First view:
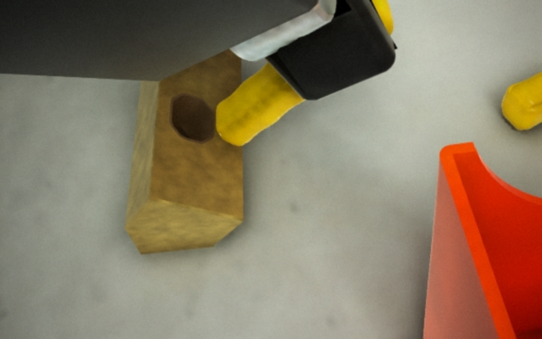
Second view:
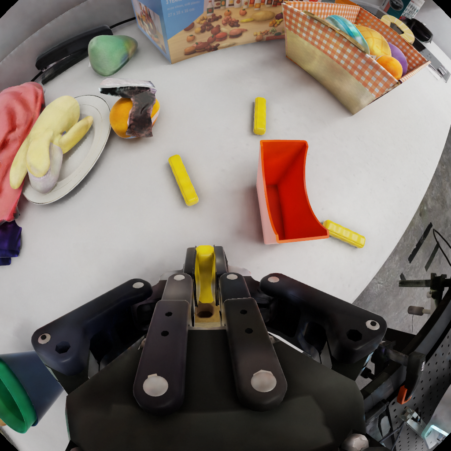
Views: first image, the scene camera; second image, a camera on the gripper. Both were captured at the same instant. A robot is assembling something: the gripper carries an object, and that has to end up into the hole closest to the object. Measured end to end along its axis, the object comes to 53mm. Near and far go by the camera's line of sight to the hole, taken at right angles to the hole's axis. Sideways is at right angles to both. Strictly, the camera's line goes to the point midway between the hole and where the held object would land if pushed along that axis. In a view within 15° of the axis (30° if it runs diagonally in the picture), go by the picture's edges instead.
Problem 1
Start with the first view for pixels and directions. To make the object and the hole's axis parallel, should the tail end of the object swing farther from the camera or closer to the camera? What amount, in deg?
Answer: 5° closer

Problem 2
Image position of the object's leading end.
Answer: (228, 127)

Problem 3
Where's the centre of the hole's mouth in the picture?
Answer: (192, 117)

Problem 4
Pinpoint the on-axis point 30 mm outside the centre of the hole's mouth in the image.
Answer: (247, 48)

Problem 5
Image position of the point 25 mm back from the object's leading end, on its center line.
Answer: (290, 77)

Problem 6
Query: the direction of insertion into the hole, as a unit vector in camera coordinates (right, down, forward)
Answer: [-0.52, 0.46, 0.72]

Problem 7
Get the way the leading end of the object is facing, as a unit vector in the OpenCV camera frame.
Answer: [-0.65, 0.43, 0.63]

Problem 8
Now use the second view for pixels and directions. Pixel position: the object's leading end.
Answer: (206, 299)

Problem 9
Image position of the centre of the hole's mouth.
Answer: (204, 310)

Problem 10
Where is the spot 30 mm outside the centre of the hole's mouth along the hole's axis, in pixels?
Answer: (204, 293)

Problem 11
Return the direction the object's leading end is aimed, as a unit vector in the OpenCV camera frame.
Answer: [-0.04, 0.83, 0.56]

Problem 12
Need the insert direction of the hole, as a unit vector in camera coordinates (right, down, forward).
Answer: [-0.07, 0.73, 0.68]

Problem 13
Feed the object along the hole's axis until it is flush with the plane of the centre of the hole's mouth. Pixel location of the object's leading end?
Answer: (206, 300)

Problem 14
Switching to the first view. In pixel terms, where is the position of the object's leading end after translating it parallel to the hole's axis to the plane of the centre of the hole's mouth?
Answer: (222, 133)

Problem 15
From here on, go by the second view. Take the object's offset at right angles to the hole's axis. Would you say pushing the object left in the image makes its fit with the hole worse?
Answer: No
